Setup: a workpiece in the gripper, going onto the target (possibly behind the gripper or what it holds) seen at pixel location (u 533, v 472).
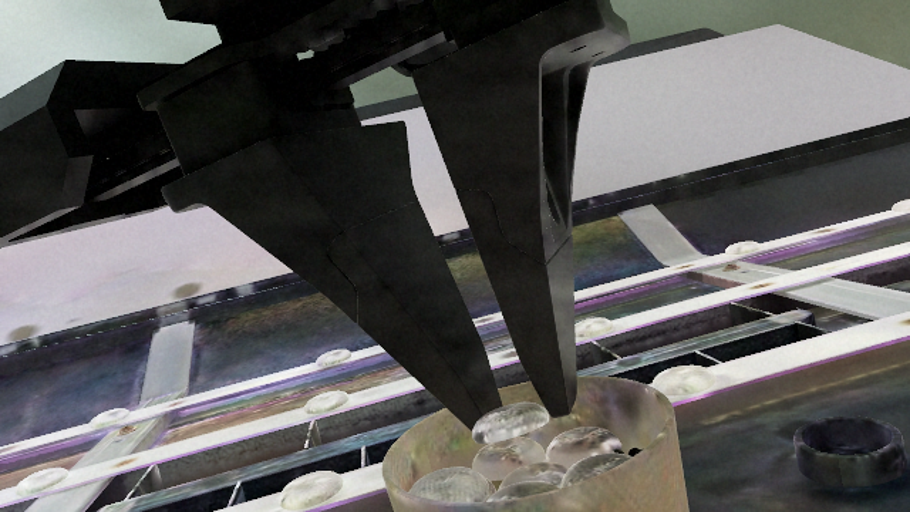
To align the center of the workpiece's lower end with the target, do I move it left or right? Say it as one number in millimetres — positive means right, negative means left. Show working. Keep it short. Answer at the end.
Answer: Leading end at (512, 430), target at (533, 472)
Gap along the axis ≈ 6.9 mm
Pushed straight on, it lands at (520, 462)
Its miss has a component of 11.1 px left
Scale that way ≈ 5.19 px/mm
Offset = 11.1 / 5.19 = 2.1 mm
Answer: 2.1
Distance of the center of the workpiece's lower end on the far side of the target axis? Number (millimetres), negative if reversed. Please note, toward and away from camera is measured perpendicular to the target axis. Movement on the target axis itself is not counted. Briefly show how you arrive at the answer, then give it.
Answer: Leading end at (512, 430), target at (533, 472)
Gap along the axis ≈ 6.9 mm
Pushed straight on, it lands at (520, 462)
Its miss has a component of 12.7 px farther from the camera
Scale that way ≈ 2.23 px/mm
Offset = 12.7 / 2.23 = 5.7 mm
Answer: 5.7
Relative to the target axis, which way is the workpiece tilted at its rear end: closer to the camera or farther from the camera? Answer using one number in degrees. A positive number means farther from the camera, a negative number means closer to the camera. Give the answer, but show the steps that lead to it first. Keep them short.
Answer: If it were straight, the workpiece would be seen about 69° from end-on
It's seen about 80° from end-on
Its rear end leans 80 - 69 = 11° farther from the camera, so its leading end points closer to the camera
Answer: 11
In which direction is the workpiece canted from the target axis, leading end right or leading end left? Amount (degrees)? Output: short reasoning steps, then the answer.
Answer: Leading end at (512, 430)
10 mm back along its center line: (497, 380)
If it were straight, that would be at (500, 381)
The difference has a component of 3.3 px left
At about 5.12 px/mm, that's 3.3 / 5.12 = 0.6 mm
Its rear end leans asin(0.6 / 10) = 3° that way, so its leading end points right
Answer: Right, 3°
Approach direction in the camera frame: [0.23, 0.96, 0.12]
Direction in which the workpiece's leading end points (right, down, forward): [0.29, 0.95, -0.07]
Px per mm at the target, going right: 5.3
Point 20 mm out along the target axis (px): (510, 372)
